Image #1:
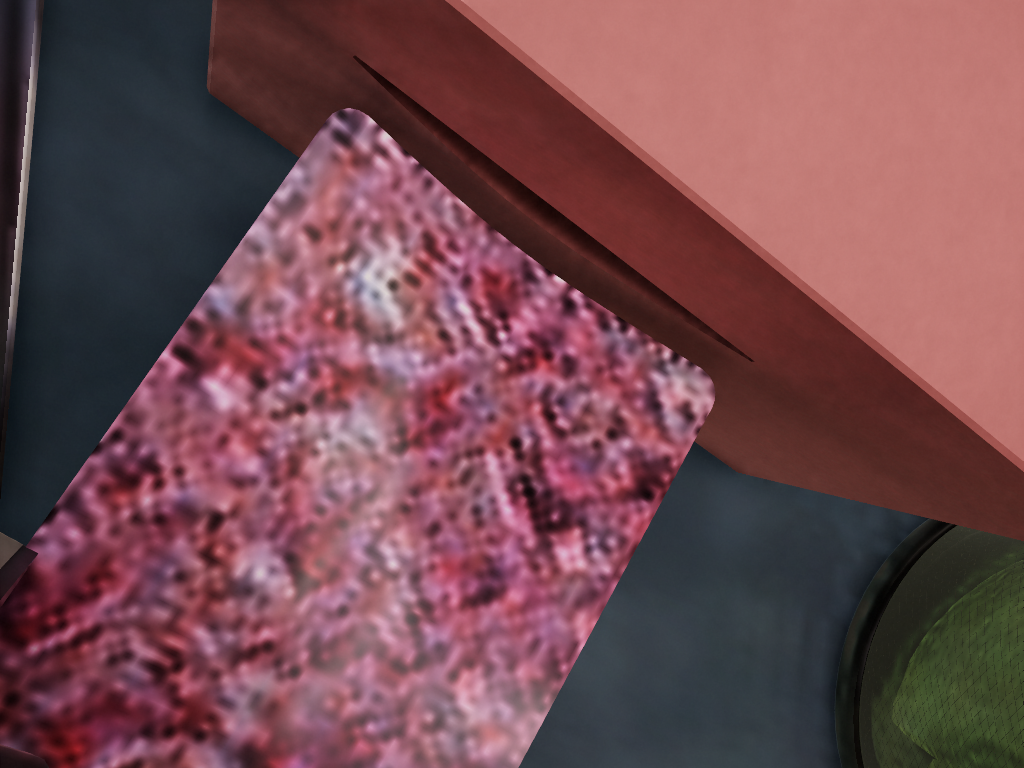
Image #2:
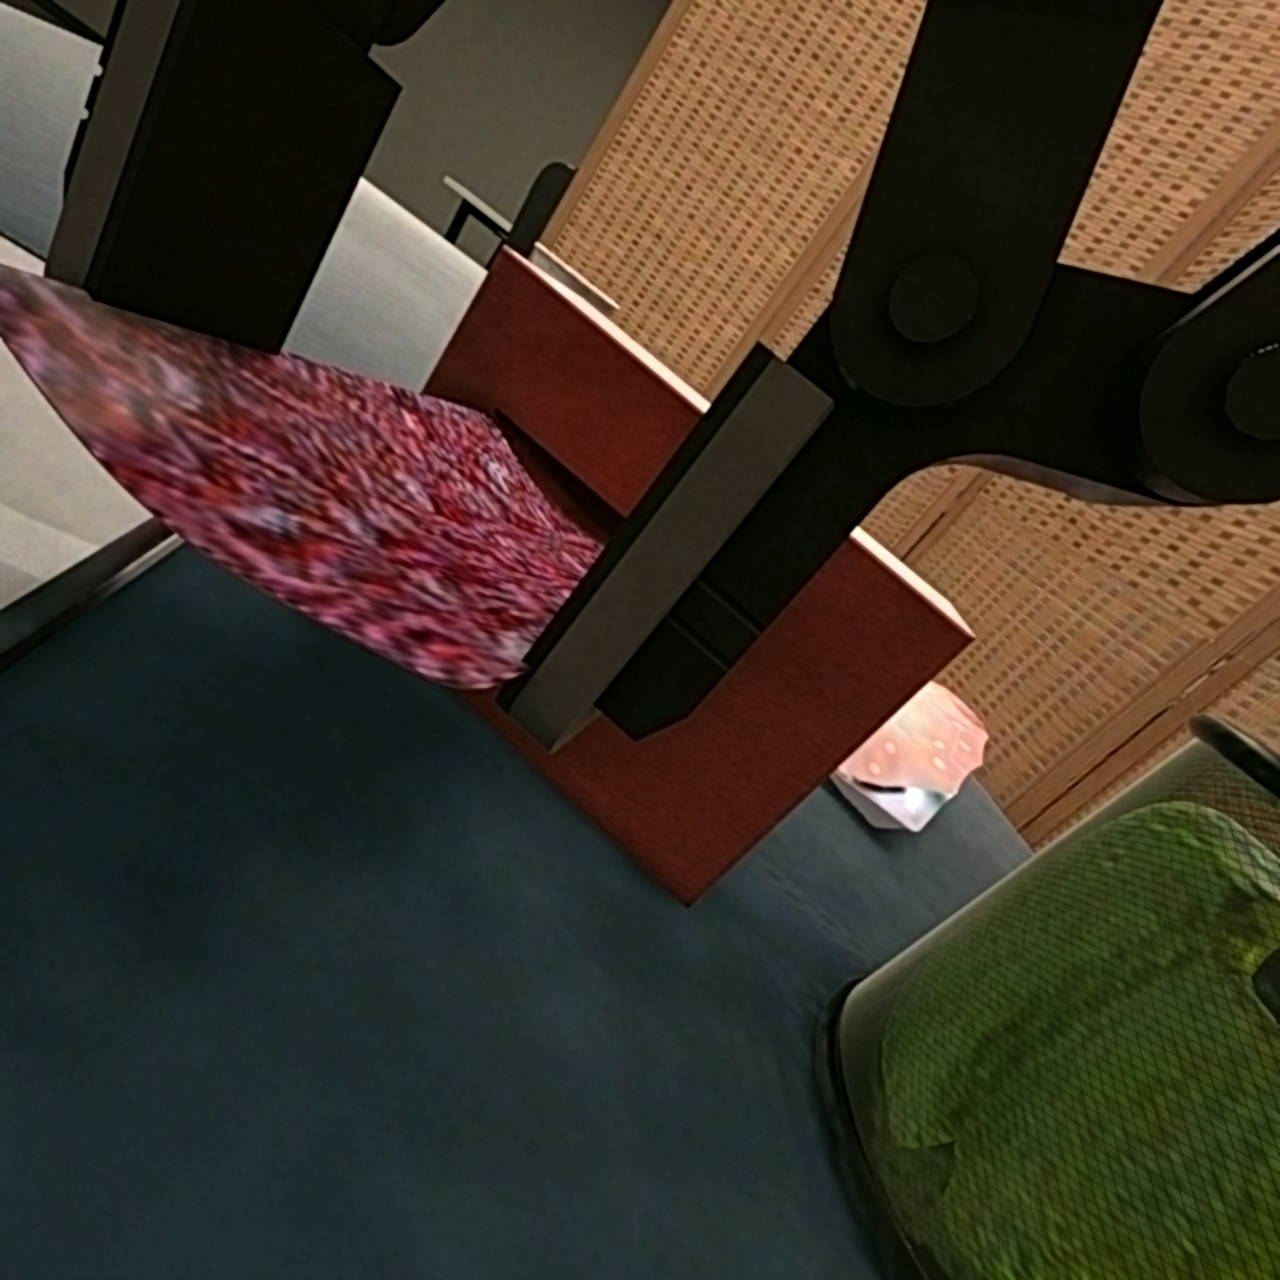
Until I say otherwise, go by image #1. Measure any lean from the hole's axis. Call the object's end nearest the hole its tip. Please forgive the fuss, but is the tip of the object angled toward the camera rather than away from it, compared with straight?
No
